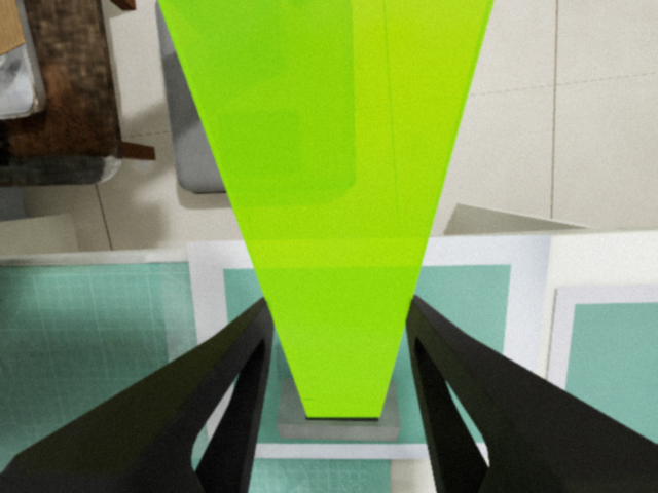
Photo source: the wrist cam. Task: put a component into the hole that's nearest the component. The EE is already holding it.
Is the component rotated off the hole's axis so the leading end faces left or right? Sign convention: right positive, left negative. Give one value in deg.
+0.8
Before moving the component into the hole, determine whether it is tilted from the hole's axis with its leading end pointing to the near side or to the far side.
far side
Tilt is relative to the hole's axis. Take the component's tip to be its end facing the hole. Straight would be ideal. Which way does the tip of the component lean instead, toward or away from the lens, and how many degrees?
Away from the lens, 6.5°
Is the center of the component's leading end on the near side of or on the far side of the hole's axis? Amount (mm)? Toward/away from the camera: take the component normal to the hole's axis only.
0.6 mm to the far side
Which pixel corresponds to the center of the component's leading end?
(343, 415)
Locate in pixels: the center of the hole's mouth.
(341, 418)
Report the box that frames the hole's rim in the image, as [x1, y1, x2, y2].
[305, 414, 378, 421]
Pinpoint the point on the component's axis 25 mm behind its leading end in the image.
(343, 404)
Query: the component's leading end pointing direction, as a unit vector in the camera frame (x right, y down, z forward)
[0.05, 0.66, 0.75]
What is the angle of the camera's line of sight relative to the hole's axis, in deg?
19.9
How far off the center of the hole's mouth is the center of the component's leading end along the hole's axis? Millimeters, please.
3.4 mm
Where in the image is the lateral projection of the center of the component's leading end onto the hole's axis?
(341, 416)
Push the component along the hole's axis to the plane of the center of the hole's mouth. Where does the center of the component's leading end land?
(343, 417)
